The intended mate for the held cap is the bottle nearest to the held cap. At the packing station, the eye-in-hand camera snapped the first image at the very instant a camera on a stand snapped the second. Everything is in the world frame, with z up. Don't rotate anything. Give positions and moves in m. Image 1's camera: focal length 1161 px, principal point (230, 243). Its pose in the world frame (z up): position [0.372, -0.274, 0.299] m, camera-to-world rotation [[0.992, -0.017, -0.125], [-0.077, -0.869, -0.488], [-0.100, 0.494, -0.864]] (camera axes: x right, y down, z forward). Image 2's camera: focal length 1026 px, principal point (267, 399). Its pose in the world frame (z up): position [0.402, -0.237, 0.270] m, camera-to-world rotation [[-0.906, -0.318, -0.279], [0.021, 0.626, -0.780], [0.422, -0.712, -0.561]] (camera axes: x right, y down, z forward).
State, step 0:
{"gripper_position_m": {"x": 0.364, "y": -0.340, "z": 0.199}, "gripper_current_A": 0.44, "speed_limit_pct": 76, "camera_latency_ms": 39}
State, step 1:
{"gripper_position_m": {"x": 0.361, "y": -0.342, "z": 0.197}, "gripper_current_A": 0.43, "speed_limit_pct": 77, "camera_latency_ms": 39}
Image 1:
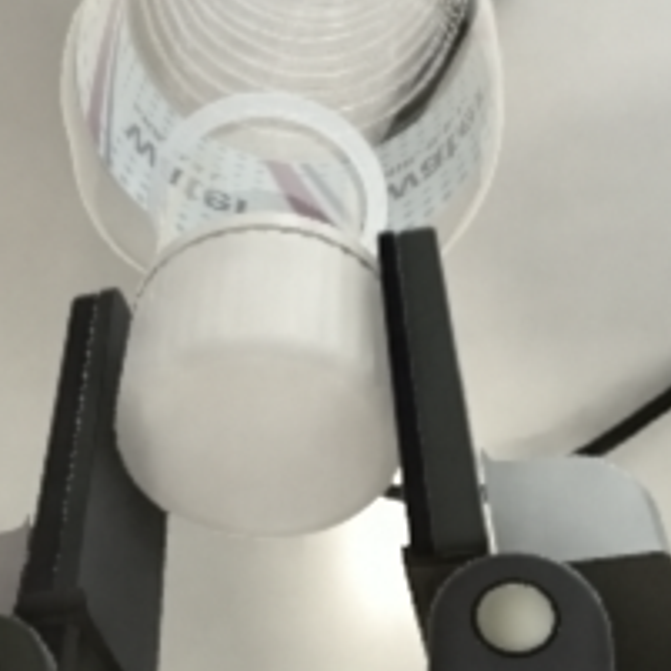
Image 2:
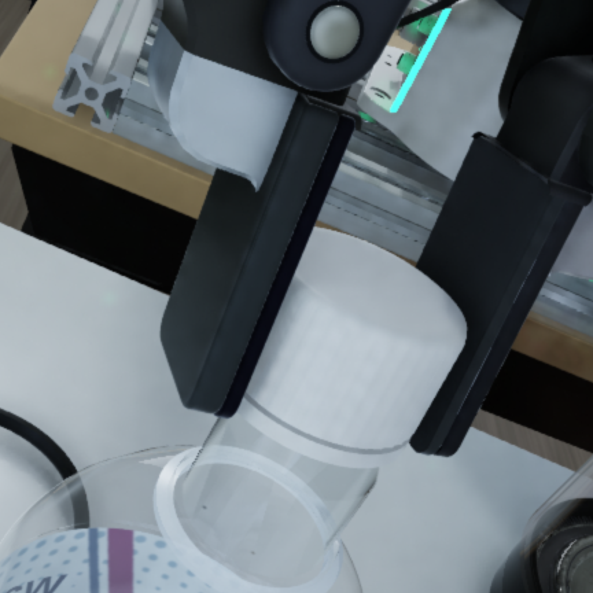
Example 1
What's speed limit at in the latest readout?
77%
